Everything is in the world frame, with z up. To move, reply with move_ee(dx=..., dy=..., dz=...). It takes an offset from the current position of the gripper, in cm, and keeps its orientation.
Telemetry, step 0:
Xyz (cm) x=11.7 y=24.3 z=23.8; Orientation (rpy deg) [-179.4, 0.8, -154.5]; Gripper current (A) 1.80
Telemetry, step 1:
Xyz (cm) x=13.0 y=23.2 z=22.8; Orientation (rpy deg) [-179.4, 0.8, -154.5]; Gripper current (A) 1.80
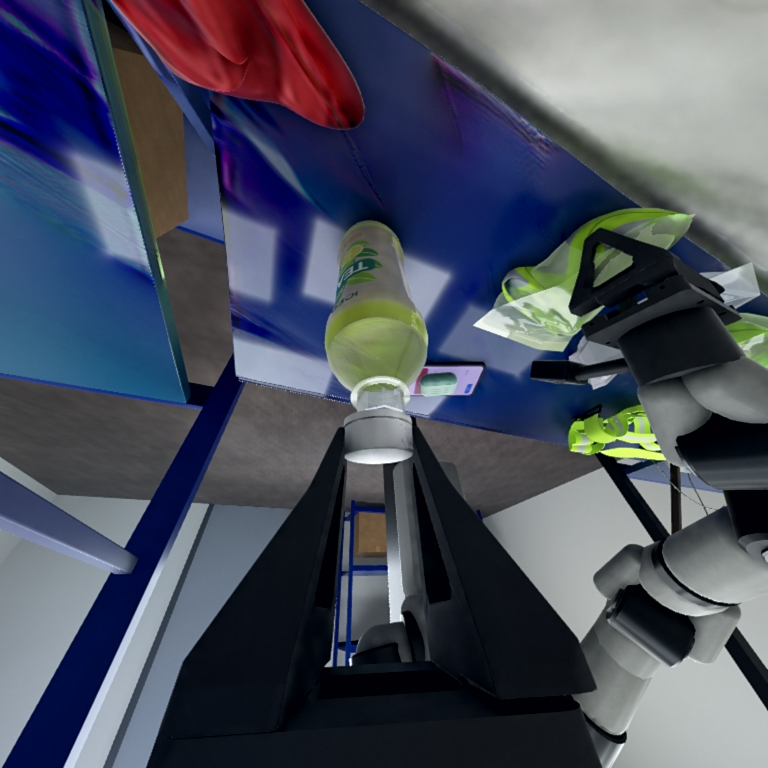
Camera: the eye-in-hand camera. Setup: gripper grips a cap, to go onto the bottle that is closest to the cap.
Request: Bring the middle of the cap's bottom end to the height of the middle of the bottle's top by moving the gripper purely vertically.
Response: move_ee(dx=0.0, dy=0.0, dz=-0.6)
